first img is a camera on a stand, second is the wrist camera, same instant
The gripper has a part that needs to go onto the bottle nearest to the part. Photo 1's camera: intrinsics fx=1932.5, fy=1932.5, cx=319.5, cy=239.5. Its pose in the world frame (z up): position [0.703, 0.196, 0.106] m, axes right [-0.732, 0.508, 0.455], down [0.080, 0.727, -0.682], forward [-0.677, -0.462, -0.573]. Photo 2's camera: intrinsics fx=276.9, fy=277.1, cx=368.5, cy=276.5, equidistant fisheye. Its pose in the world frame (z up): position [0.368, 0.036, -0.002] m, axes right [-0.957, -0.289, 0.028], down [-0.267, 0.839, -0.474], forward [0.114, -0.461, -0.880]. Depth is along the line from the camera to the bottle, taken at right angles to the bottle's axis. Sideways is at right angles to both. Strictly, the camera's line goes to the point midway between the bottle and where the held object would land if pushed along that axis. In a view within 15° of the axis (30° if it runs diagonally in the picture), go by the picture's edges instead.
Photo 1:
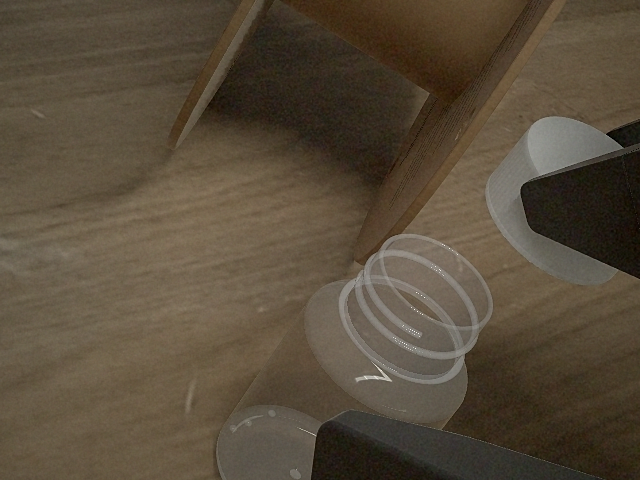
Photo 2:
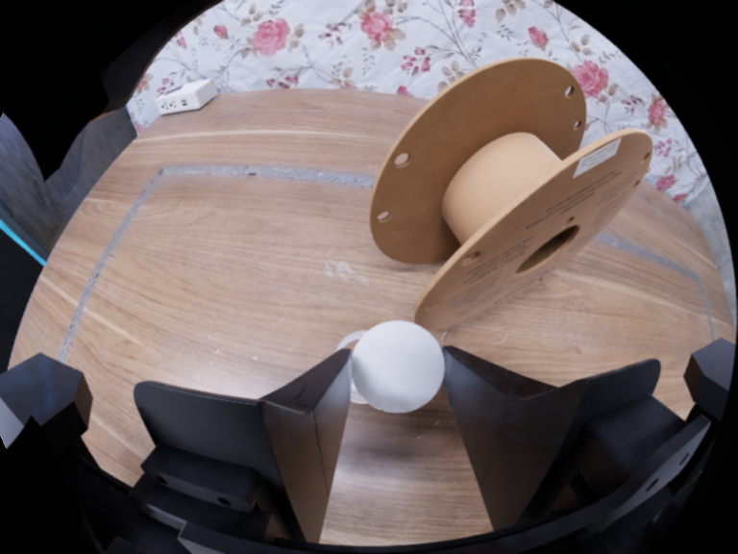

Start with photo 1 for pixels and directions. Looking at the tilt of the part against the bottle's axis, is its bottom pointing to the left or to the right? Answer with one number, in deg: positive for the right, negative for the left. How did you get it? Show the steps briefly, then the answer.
Bottom at [552, 225]
10 mm back along its center line: [576, 196]
If it were straight, that would be at [575, 195]
The difference has a component of 1.6 px to the right
At about 4.39 px/mm, that's 1.6 / 4.39 = 0.4 mm
Its rear end leans asin(0.4 / 10) = 2° that way, so its bottom points to the left
Answer: -2
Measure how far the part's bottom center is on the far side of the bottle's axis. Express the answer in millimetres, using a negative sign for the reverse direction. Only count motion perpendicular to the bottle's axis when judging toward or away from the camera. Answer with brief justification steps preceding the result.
Bottom at [552, 225], bottle at [437, 280]
Gap along the axis ≈ 24.5 mm
Pushed straight on, it lands at [498, 295]
Its miss has a component of 24.2 px further from the camera
Scale that way ≈ 2.33 px/mm
Offset = 24.2 / 2.33 = 10.4 mm
Answer: 10.4
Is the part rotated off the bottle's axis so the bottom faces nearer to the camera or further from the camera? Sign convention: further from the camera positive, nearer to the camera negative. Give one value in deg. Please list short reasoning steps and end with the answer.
If it were straight, the part would be seen about 59° from end-on
It's seen about 58° from end-on
Its rear end leans 59 - 58 = 1° nearer to the camera, so its bottom points further from the camera
Answer: 1
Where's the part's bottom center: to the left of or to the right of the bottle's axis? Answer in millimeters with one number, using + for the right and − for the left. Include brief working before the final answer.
Bottom at [552, 225], bottle at [437, 280]
Gap along the axis ≈ 24.5 mm
Pushed straight on, it lands at [498, 295]
Its miss has a component of 58.1 px to the right
Scale that way ≈ 4.23 px/mm
Offset = 58.1 / 4.23 = 13.7 mm
Answer: 13.7
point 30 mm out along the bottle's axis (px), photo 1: [502, 191]
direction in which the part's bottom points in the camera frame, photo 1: [-0.47, 0.65, 0.60]
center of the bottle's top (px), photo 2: [363, 357]
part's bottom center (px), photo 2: [394, 370]
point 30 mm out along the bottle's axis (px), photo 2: [364, 343]
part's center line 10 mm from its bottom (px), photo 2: [396, 368]
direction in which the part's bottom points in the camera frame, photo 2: [-0.01, 0.44, 0.90]
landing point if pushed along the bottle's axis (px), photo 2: [388, 377]
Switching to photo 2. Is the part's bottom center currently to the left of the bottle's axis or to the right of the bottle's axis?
right
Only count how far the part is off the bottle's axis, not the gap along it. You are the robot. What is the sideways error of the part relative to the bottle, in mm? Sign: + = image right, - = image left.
+13.1 mm
